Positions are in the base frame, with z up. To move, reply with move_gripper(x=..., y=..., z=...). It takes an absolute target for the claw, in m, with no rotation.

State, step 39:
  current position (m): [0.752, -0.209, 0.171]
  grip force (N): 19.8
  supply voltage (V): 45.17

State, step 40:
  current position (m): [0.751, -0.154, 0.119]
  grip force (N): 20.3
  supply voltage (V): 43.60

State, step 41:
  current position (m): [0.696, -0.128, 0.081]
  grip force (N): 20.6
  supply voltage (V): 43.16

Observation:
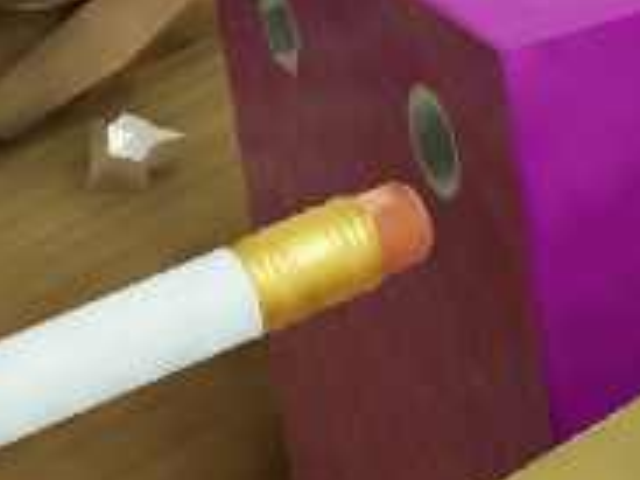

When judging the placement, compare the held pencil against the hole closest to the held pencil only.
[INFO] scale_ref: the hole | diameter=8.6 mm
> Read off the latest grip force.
20.6 N
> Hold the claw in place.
move_gripper(x=0.696, y=-0.128, z=0.081)
